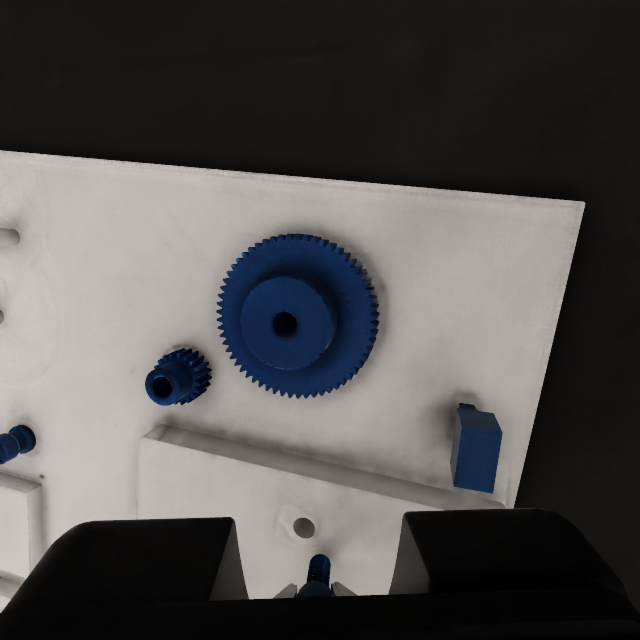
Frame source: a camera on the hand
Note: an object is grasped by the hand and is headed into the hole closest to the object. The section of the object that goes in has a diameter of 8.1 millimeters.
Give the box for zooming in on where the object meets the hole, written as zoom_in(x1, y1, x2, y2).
zoom_in(240, 480, 380, 620)
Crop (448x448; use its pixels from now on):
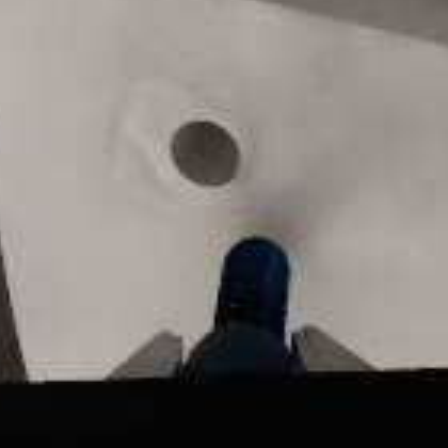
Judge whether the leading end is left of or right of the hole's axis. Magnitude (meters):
right, 0.010 m
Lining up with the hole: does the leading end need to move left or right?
left
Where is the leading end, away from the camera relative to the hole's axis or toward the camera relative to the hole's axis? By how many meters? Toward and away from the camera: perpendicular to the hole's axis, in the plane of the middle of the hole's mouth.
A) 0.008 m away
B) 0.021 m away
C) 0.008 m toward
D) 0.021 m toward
A
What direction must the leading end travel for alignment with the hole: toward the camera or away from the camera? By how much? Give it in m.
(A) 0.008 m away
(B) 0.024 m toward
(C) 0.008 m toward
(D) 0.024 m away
C
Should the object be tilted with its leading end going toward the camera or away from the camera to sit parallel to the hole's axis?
toward
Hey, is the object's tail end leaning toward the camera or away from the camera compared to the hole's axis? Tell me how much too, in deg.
toward, 12°
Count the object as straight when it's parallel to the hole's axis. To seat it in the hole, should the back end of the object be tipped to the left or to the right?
left
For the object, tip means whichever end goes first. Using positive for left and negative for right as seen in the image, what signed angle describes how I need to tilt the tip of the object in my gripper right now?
-5°
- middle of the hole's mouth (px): [204, 154]
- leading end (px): [256, 267]
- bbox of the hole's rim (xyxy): [171, 121, 239, 186]
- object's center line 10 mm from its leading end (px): [250, 319]
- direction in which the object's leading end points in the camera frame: [0.07, 0.00, 1.00]
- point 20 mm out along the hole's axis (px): [156, 274]
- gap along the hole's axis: 0.005 m
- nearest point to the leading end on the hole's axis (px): [194, 179]
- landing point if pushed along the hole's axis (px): [265, 240]
